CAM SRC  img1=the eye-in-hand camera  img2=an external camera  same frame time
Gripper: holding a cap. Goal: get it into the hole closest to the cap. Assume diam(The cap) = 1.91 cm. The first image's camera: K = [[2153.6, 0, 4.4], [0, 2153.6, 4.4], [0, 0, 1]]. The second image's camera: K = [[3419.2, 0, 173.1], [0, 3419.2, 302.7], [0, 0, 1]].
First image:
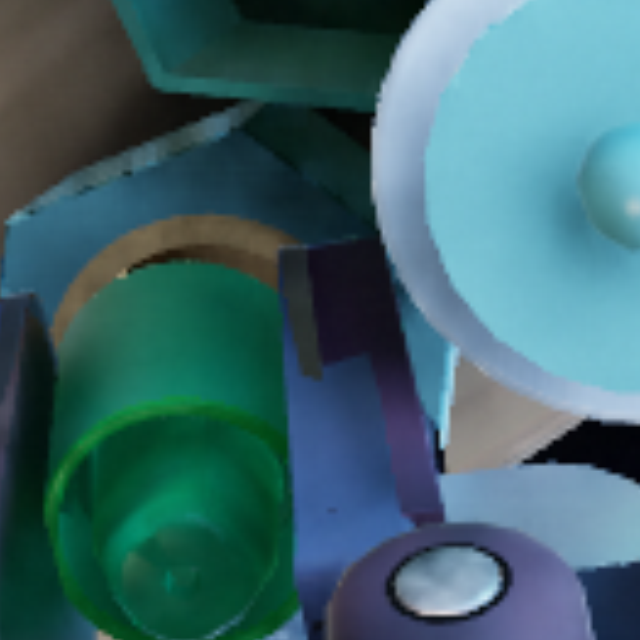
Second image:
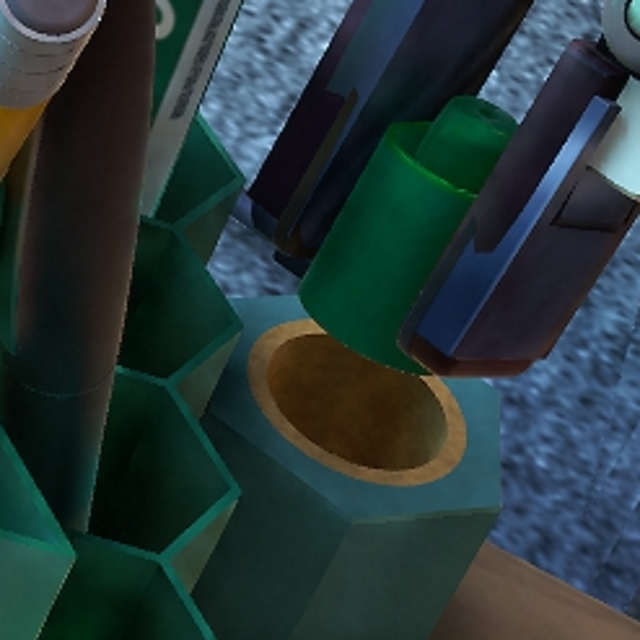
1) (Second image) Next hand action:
Swing the cap's back end 13.2° toward the camera, pivoting on its leading end. Shift the cap 1.7 mm right and 1.9 mm away from the camera. Then guide it straight in.

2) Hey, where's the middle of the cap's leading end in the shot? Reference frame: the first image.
[188, 388]

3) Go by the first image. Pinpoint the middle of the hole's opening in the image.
[211, 384]

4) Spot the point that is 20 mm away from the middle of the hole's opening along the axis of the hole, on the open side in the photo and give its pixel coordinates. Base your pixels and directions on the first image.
[165, 458]

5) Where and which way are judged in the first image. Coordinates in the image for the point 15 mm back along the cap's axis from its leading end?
[185, 488]

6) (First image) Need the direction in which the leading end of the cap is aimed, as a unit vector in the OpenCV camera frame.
[0.09, -0.25, 0.96]

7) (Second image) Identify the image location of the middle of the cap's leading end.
[378, 326]

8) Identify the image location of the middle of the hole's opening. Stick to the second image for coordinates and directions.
[357, 400]

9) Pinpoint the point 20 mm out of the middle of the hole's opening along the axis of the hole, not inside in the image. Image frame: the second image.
[428, 266]

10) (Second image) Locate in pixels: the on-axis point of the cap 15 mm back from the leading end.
[439, 208]

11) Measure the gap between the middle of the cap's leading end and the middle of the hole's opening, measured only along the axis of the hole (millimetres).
11.4

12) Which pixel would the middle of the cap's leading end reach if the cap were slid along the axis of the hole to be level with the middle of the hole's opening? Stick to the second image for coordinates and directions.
[338, 402]

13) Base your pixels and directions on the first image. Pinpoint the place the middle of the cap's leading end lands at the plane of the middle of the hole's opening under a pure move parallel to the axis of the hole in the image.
[213, 350]

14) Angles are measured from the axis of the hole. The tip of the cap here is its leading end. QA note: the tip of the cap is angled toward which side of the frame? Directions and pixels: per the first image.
Left

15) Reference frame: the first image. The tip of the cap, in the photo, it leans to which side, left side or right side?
left
